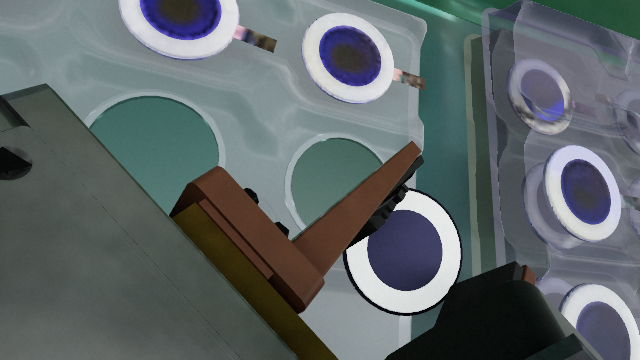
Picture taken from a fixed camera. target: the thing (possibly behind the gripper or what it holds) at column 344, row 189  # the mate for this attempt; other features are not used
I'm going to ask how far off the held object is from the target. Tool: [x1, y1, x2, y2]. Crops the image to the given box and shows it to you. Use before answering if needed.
[240, 40, 560, 360]
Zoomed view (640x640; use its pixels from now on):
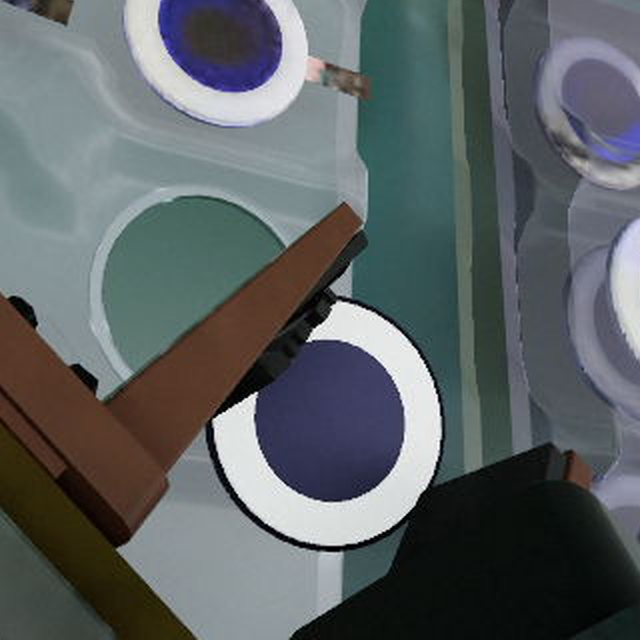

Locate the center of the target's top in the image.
[208, 298]

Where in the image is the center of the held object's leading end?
[325, 419]

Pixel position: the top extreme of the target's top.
[170, 184]

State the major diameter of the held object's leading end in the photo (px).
254 px

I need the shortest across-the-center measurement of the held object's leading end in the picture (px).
232 px

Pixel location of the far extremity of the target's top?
[309, 269]

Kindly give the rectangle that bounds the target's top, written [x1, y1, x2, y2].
[91, 183, 316, 420]

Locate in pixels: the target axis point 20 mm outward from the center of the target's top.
[254, 272]

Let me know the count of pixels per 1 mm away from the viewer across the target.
4.7

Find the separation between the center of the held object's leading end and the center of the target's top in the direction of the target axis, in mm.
14.8 mm

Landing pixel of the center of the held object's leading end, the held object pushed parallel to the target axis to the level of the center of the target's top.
[284, 424]

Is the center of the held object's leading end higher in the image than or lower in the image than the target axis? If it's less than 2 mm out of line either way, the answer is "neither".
Lower

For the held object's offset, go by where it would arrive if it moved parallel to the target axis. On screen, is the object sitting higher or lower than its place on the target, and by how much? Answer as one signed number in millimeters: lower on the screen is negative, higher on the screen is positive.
-27.3 mm

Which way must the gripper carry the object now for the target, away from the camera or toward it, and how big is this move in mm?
Toward the camera, 6.5 mm.

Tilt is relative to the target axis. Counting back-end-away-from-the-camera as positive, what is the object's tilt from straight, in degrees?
-9 degrees

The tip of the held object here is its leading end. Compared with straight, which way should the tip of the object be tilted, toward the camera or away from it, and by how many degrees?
Toward the camera, 9°

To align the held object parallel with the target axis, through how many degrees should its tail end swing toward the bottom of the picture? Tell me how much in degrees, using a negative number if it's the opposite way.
-1
